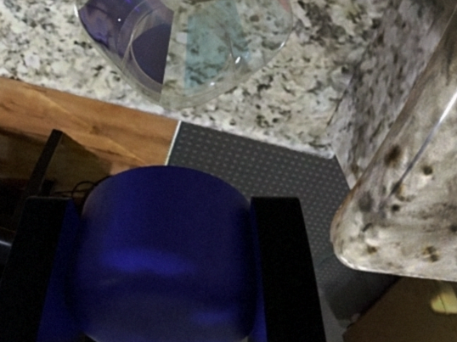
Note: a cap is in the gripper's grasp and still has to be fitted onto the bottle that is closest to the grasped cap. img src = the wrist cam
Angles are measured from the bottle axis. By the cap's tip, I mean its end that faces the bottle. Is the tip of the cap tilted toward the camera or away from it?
toward
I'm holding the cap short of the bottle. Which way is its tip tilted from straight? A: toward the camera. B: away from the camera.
A
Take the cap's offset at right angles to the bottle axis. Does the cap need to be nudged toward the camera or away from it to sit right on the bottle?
Toward it
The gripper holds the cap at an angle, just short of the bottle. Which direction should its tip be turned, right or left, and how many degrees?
Left, 2 degrees
